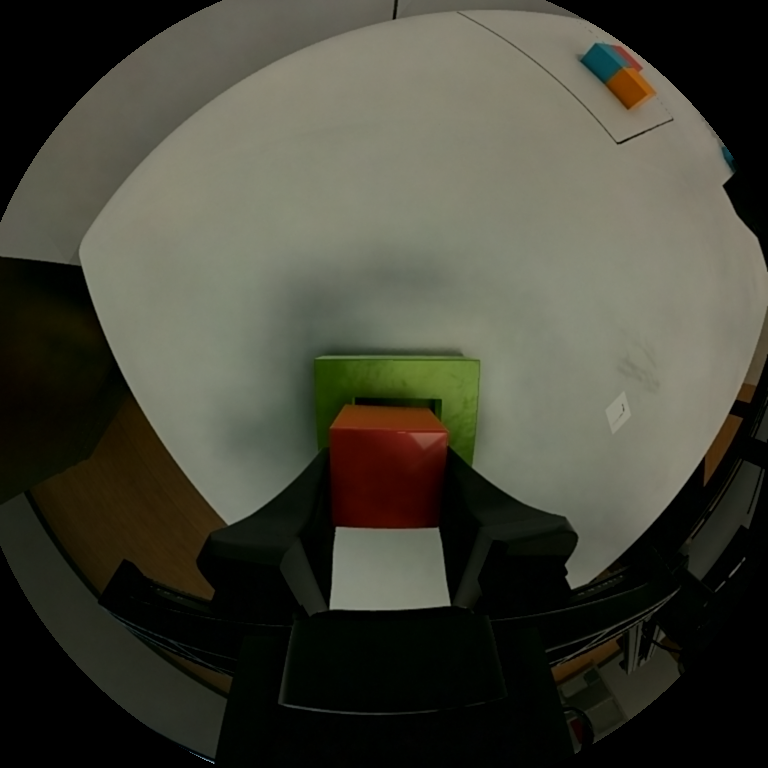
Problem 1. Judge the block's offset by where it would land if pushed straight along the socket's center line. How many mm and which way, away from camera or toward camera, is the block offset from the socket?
1 mm toward the camera.

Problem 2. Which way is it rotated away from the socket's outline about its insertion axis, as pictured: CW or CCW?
CW

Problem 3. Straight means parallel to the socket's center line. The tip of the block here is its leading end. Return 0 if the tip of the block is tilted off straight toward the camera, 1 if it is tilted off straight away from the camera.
1

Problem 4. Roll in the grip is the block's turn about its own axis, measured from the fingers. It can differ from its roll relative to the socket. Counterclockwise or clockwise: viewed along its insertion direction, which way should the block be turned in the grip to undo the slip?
It should be turned counterclockwise in the grip.

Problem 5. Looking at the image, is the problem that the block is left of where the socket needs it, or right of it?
It's left of it.
